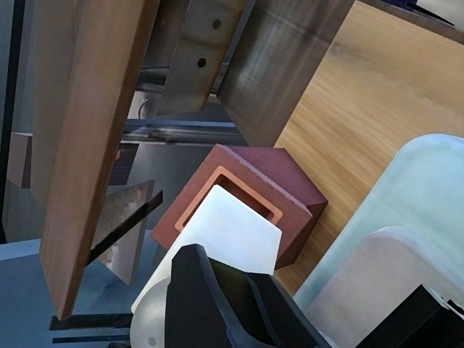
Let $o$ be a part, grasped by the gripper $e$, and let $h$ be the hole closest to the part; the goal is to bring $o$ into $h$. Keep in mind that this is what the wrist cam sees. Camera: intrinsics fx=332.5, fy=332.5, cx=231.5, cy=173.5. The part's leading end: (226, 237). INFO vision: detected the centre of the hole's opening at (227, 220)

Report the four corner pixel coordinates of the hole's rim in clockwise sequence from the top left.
(220, 172), (275, 214), (234, 267), (181, 225)
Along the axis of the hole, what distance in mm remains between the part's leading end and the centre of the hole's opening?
Can't tell exactly from nearly end-on: about 20 to 40 mm. A look from the side would help.
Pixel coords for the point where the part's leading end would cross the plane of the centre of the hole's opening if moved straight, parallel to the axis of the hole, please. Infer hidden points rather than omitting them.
(234, 223)
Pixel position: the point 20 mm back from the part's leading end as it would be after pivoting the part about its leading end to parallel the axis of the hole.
(220, 249)
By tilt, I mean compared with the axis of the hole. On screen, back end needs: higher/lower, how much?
Higher, 7°
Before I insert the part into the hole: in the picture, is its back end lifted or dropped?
Dropped
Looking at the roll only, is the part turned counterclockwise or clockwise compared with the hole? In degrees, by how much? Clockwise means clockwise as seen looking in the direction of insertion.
Counterclockwise, 1°
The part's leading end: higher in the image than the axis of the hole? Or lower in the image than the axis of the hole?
Lower
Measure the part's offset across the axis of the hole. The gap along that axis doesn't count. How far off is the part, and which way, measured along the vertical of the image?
1.8 mm toward the bottom
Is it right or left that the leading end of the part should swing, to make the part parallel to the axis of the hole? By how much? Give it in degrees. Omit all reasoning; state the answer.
Left, 2°
